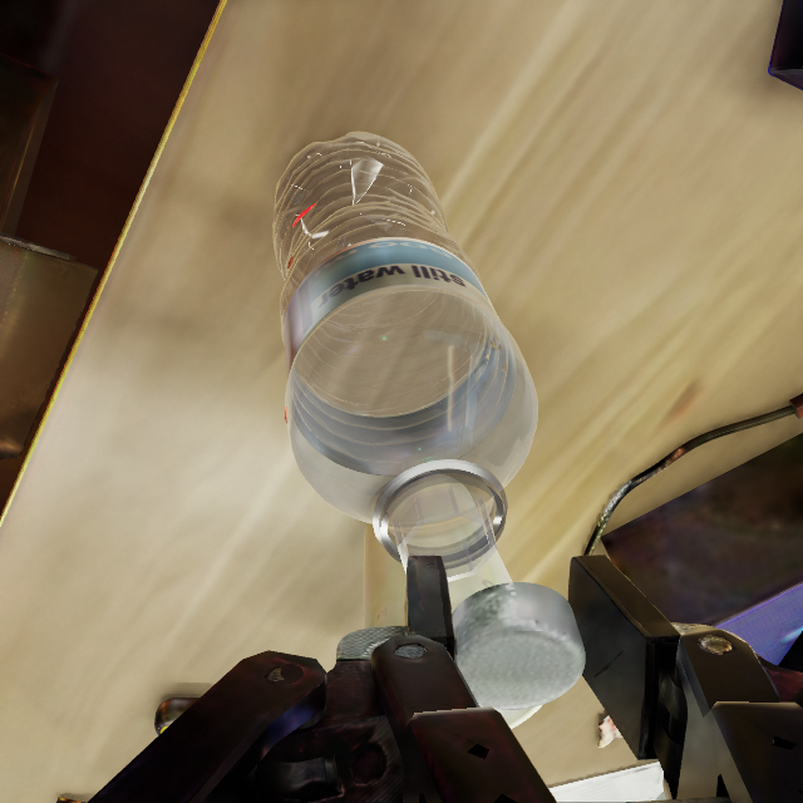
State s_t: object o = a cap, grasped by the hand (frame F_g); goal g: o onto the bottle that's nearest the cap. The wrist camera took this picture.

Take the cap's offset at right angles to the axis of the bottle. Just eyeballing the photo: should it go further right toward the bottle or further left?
It should go further left.
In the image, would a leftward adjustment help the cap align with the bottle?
Yes
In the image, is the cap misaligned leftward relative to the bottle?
No
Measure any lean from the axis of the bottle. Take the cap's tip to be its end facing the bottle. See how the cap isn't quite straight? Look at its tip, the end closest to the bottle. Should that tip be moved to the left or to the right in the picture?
Left
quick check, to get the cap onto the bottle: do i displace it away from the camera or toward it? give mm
toward the camera, 11 mm
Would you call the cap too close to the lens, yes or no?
No
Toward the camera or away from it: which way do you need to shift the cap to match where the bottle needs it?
Toward
